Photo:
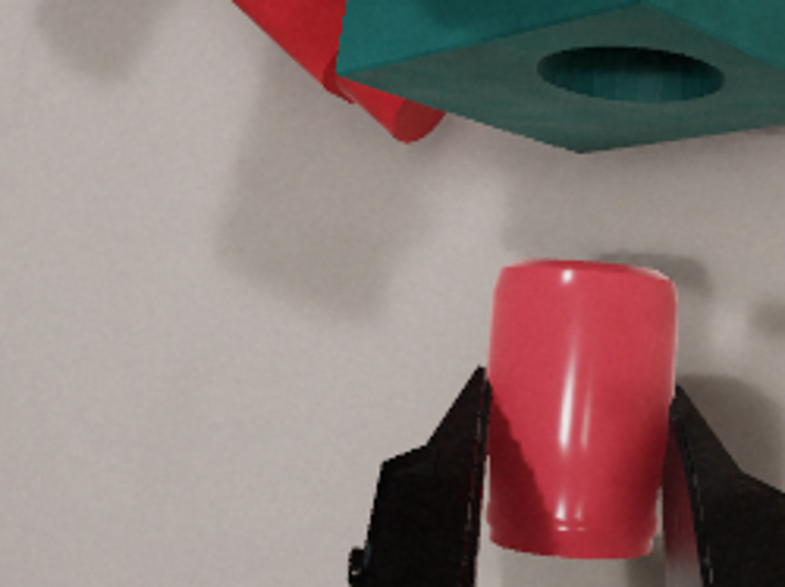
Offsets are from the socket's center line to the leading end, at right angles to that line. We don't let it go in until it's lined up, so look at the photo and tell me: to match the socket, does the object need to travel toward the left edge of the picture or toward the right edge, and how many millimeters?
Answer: Toward the right edge, 4.4 mm

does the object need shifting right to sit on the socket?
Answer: yes

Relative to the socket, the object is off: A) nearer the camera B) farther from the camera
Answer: B

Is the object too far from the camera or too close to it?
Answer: Too far from the camera, by 5.4 mm.

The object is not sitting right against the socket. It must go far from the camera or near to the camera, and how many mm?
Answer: Near to the camera, by 5.4 mm.

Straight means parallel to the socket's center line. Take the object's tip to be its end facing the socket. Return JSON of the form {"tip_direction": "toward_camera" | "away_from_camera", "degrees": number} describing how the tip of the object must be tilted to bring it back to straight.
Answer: {"tip_direction": "away_from_camera", "degrees": 3}
